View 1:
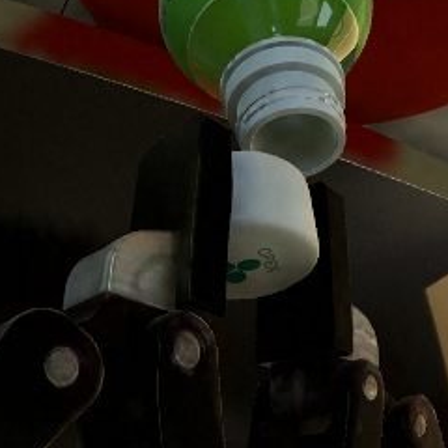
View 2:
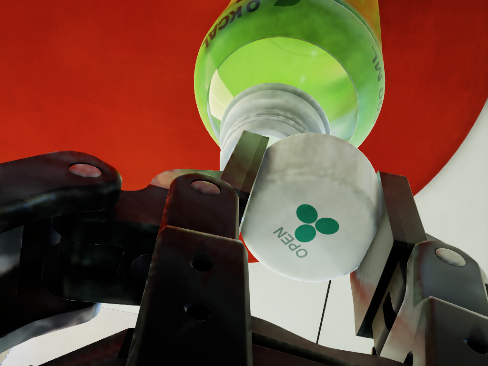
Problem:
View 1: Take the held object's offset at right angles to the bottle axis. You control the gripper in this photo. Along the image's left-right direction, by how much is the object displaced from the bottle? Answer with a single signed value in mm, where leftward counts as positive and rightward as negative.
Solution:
+14.0 mm
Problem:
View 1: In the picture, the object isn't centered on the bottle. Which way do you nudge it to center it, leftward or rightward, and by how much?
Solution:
Rightward, 14.0 mm
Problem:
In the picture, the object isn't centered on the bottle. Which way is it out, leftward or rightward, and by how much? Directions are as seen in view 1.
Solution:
Leftward, 14.0 mm
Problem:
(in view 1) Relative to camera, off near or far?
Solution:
Near
